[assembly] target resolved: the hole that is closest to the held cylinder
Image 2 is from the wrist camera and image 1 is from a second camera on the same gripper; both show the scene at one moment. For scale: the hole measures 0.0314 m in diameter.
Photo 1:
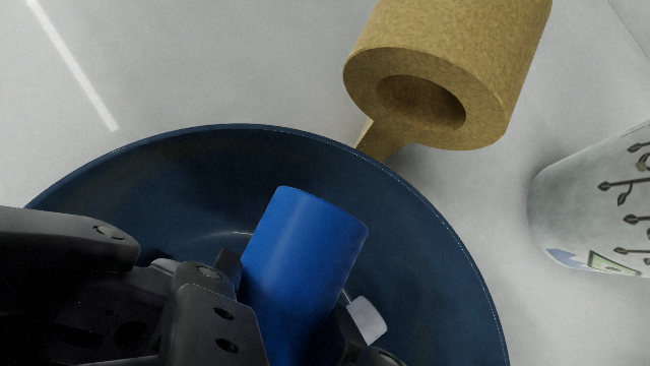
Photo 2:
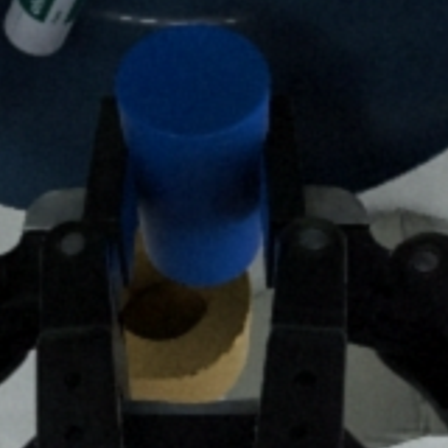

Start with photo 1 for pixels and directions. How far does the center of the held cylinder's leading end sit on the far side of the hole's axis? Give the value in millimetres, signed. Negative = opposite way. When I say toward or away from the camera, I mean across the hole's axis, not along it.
-6

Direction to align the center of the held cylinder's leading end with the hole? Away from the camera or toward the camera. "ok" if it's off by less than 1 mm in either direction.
Away

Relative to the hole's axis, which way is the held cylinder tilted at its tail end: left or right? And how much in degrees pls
Left, 1°

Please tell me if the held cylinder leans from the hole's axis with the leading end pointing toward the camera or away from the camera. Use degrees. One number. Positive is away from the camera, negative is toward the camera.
-4

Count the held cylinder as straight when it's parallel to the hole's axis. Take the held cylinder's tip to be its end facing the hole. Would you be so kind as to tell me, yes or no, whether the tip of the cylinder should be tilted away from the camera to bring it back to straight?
Yes
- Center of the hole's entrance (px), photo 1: (419, 105)
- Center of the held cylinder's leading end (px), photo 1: (323, 208)
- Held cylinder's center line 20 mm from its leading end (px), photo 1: (292, 271)
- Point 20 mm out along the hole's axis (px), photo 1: (396, 155)
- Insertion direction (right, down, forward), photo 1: [0.42, -0.86, 0.28]
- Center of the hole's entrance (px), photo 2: (159, 293)
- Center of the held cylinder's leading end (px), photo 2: (202, 235)
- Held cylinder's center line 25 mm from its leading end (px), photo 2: (198, 180)
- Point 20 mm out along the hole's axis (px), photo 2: (153, 267)
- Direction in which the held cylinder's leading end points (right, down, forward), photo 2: [0.01, 0.68, 0.73]
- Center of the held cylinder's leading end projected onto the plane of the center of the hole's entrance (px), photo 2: (206, 302)
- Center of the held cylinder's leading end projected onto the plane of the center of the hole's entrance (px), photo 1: (385, 79)
